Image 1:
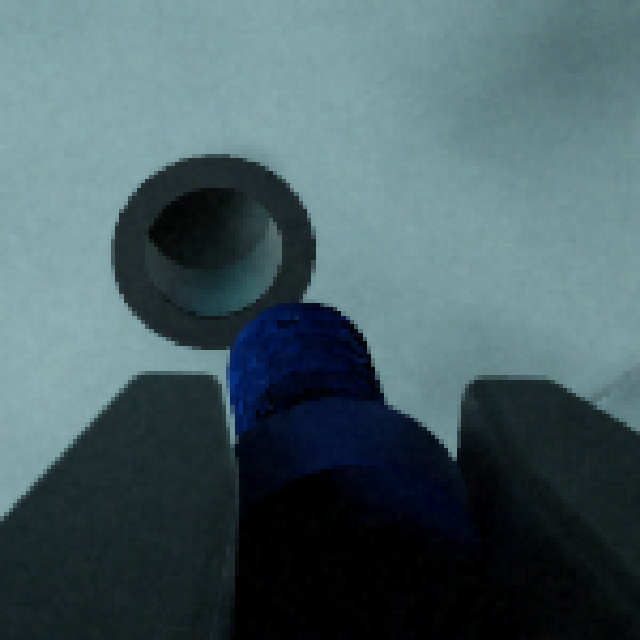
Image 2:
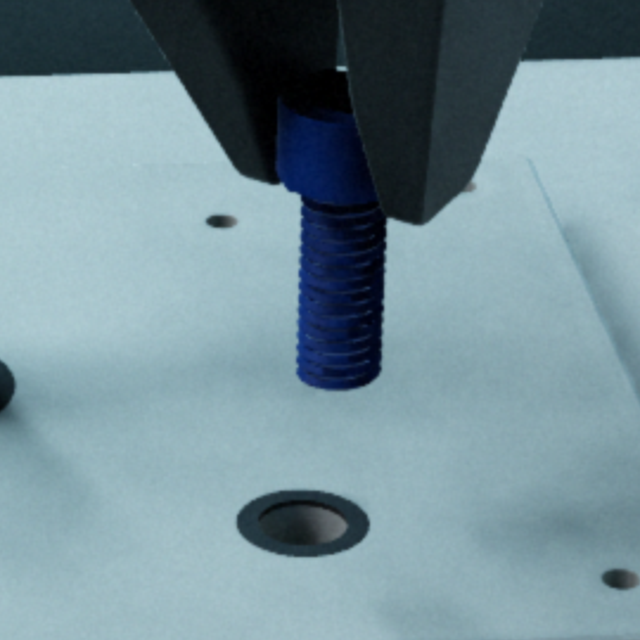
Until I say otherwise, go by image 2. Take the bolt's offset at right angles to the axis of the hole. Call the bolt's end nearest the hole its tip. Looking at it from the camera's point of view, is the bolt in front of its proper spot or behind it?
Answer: front
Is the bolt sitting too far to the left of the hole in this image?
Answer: No
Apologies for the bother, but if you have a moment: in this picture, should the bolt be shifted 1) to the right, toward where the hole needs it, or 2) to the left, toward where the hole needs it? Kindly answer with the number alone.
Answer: 2
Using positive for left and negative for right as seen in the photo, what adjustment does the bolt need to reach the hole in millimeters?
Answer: +3.0 mm
